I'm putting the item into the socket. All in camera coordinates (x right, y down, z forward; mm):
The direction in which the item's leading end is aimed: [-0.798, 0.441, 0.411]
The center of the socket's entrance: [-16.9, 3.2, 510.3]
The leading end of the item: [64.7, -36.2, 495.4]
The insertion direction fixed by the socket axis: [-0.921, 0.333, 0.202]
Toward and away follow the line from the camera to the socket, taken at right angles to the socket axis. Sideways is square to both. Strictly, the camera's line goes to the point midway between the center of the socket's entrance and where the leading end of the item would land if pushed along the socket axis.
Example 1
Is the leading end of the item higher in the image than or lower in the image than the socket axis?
Higher
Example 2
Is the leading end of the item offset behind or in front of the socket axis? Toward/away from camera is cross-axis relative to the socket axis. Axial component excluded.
Behind
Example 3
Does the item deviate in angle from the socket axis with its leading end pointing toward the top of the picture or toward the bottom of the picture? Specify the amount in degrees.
Down, 8 degrees
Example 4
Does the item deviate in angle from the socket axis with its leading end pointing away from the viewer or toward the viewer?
Away
